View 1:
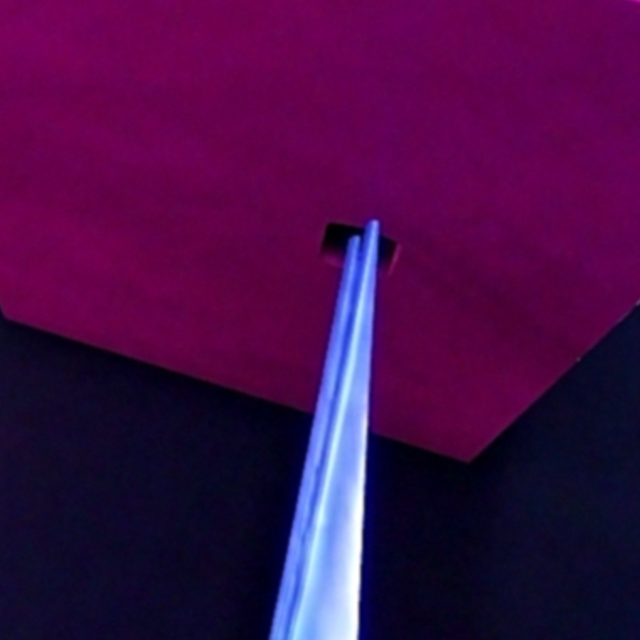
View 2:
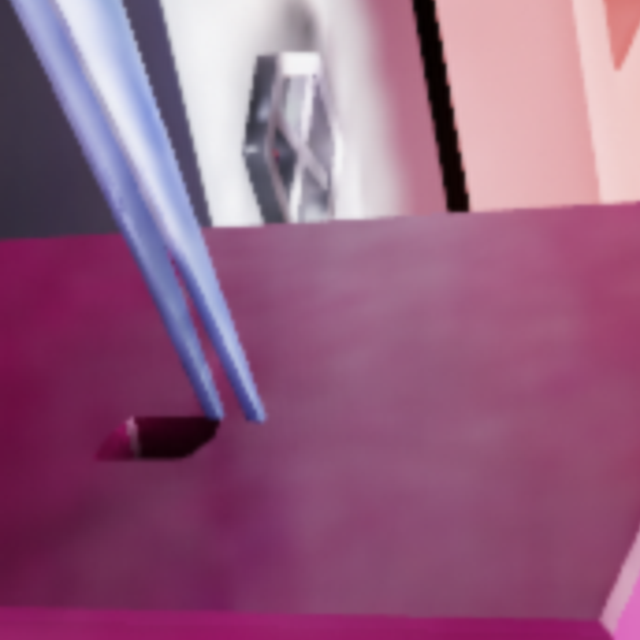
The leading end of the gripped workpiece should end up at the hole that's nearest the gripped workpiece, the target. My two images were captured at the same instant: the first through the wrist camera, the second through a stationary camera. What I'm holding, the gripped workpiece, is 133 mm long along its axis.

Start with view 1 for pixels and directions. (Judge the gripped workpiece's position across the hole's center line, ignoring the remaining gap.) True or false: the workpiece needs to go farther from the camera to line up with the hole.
True
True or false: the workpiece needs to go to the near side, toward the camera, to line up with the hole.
False
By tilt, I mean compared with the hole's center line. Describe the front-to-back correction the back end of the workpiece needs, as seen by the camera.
Leaning toward the camera
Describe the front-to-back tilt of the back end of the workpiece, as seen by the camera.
Leaning away from the camera
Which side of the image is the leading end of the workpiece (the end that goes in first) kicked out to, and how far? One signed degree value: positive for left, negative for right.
8°
